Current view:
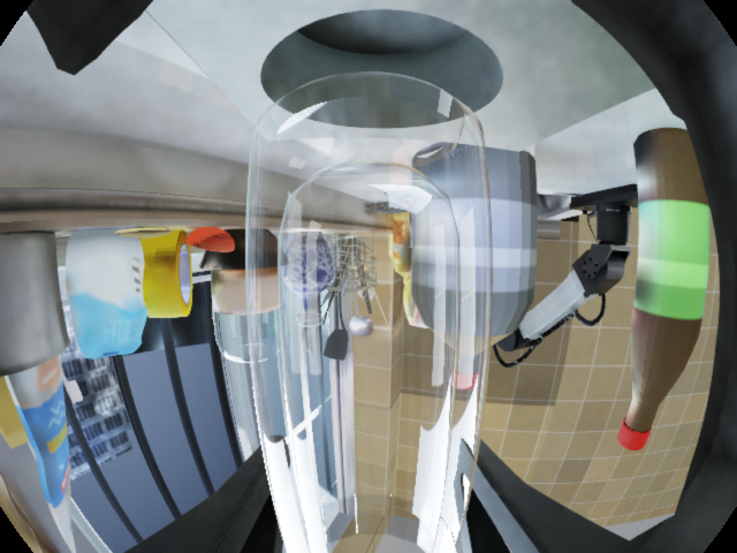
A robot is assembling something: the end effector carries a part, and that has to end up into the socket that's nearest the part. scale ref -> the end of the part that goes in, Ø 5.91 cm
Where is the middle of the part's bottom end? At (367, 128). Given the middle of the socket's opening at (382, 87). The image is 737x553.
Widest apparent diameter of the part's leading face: 205 px
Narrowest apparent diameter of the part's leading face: 95 px
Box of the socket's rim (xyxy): [260, 9, 502, 128]
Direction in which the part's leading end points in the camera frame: [-0.01, -1.00, -0.02]
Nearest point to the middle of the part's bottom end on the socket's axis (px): (382, 123)
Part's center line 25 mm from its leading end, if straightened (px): (367, 220)
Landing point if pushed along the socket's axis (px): (367, 94)

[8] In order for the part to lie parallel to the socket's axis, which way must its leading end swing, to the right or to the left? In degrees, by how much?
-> Right, 1°

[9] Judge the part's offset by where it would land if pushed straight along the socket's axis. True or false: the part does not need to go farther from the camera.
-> True

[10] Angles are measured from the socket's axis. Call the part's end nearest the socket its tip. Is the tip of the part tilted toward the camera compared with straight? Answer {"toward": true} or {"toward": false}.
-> {"toward": false}

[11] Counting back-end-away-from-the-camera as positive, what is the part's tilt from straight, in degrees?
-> -6 degrees

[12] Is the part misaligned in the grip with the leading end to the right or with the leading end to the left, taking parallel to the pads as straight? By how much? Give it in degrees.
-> 0°
